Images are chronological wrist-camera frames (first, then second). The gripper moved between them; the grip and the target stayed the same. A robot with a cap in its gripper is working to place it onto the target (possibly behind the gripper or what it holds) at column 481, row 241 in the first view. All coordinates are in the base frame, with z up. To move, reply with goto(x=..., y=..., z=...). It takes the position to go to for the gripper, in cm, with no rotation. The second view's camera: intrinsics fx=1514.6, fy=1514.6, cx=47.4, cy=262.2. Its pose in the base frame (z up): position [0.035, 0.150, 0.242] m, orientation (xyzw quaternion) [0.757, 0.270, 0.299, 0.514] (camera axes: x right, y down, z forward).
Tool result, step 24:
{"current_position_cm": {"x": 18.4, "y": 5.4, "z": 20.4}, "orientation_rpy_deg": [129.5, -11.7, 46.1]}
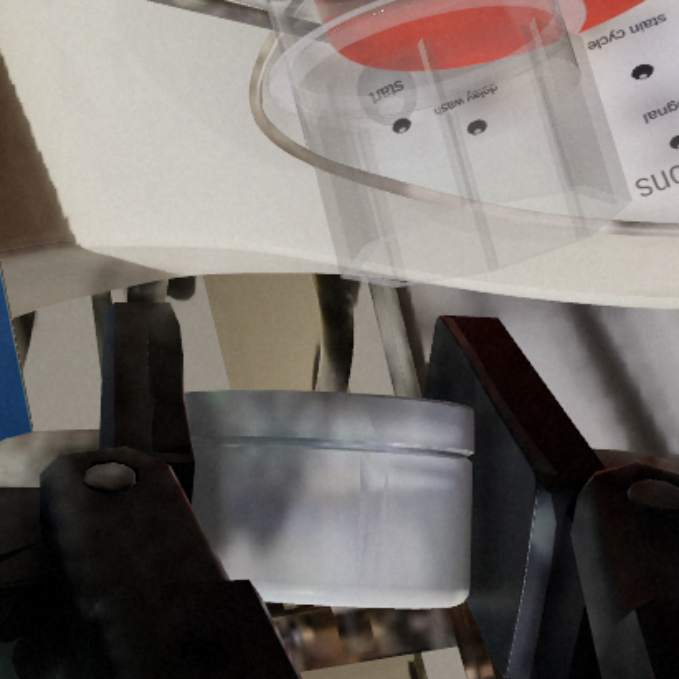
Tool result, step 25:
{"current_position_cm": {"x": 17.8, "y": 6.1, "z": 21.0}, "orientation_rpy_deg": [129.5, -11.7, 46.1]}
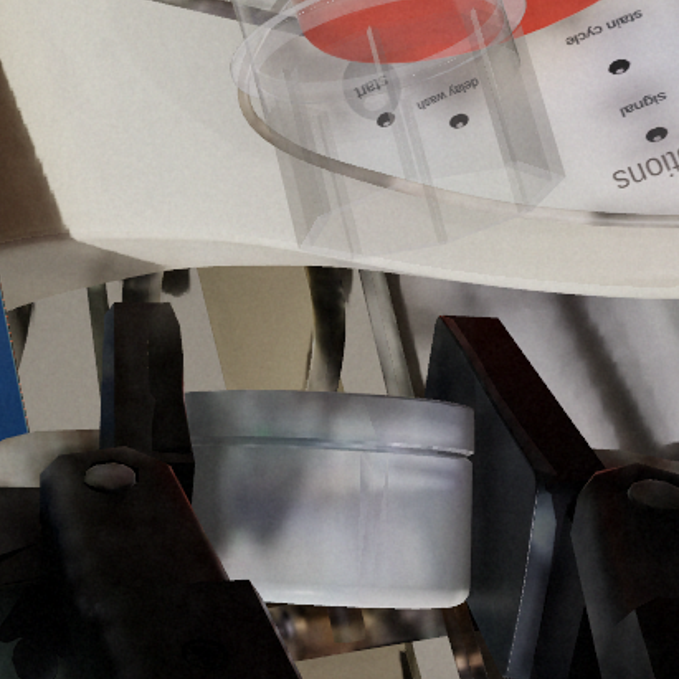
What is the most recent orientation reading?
[129.5, -11.7, 46.1]

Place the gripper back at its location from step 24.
goto(x=18.4, y=5.4, z=20.4)
